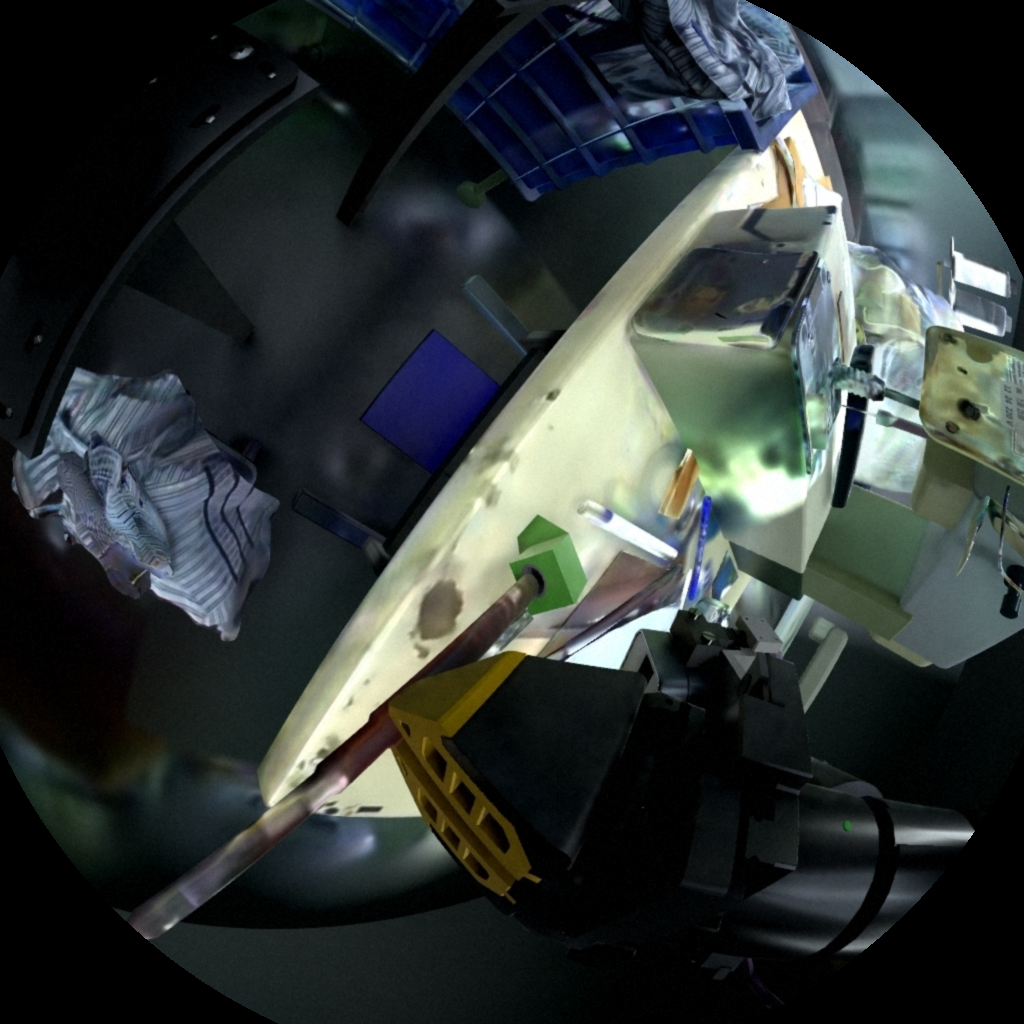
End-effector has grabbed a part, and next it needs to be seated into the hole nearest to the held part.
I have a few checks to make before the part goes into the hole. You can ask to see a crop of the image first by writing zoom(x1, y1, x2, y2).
zoom(490, 530, 590, 630)
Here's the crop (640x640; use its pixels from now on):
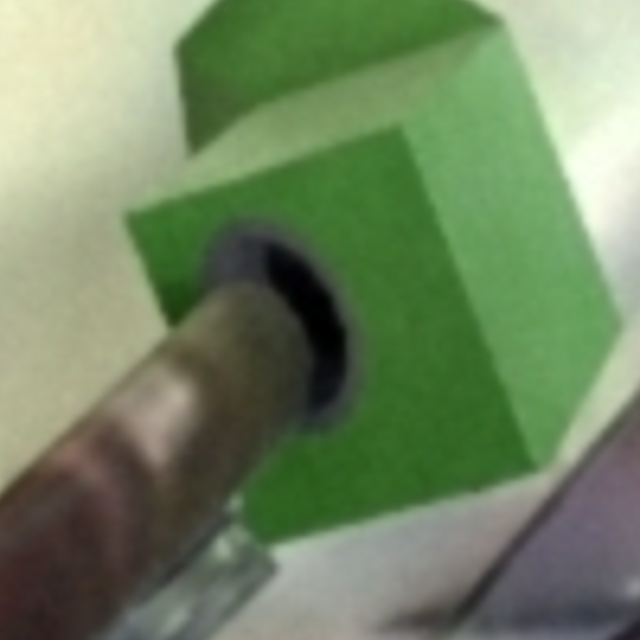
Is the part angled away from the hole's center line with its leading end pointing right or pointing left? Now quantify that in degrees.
4.2 degrees right
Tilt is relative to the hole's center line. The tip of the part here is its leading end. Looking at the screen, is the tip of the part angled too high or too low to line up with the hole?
Too high
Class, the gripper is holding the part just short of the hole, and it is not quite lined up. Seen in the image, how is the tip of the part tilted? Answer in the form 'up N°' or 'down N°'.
up 4.2°
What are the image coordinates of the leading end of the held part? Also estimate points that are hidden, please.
(274, 336)
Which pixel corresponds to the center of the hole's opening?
(280, 326)
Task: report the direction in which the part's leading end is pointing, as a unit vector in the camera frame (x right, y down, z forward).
[0.43, -0.24, 0.87]
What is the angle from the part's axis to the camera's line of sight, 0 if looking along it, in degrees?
33.2
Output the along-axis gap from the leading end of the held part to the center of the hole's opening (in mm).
2.2
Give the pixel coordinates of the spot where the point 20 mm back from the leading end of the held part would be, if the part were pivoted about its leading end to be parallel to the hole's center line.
(189, 428)
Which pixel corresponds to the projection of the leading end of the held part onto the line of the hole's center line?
(271, 336)
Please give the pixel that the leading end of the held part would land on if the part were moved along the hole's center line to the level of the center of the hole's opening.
(283, 327)
